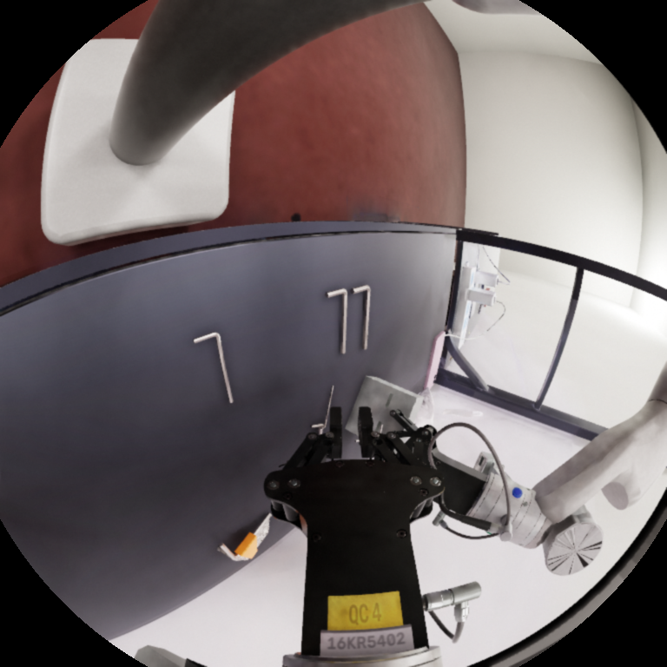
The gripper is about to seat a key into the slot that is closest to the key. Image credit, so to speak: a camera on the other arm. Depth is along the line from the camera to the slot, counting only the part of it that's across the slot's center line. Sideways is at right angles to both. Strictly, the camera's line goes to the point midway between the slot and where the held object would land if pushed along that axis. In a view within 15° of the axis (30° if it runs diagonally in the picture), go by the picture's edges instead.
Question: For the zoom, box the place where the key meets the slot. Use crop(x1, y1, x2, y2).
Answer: crop(320, 380, 420, 480)
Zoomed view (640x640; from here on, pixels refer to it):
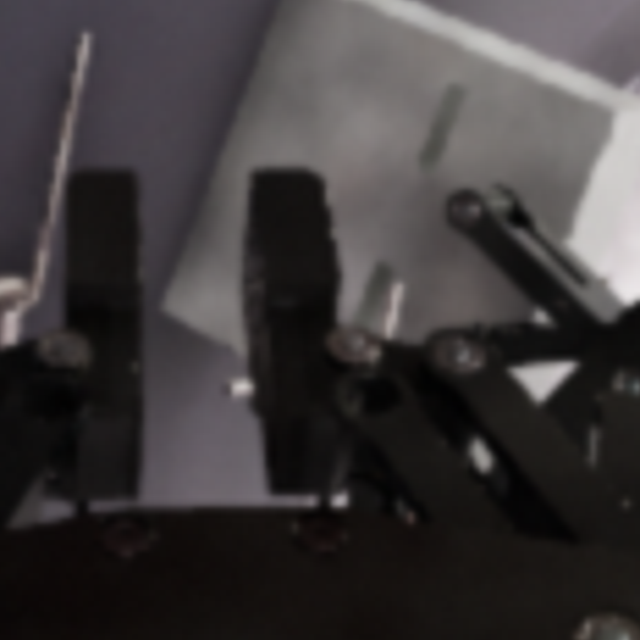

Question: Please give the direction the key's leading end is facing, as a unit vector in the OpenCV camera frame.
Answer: [0.62, 0.23, 0.75]

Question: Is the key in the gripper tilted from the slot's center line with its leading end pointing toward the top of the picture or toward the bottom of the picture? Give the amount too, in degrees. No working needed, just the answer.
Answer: 4 deg down

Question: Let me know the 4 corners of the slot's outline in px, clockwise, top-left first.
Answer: (377, 260), (394, 269), (360, 351), (342, 341)

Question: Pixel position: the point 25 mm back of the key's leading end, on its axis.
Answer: (327, 333)

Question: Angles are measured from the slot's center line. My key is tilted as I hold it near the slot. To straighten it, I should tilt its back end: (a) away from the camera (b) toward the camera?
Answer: b

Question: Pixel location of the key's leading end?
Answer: (390, 322)

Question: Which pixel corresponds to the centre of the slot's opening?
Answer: (368, 306)

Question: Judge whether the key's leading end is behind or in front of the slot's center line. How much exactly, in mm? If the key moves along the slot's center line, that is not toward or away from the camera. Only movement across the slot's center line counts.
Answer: 5 mm in front

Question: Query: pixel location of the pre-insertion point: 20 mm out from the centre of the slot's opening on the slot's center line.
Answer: (325, 318)

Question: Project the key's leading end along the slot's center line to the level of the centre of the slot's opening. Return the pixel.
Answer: (397, 320)

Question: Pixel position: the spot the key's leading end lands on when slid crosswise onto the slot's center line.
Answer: (362, 307)

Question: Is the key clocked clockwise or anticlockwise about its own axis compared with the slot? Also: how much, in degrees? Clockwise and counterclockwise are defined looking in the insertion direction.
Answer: 13 deg anticlockwise

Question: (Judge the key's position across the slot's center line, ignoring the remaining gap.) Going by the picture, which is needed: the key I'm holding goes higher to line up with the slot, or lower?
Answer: higher

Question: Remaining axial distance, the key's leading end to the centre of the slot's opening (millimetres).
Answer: Unclear at this size: probably 0 to 26 mm. A closer look would settle it.

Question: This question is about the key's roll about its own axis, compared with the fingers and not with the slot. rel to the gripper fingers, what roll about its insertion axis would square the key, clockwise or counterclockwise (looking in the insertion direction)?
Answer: clockwise

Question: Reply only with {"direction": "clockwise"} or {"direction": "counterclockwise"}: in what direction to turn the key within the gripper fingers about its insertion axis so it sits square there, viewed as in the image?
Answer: {"direction": "clockwise"}
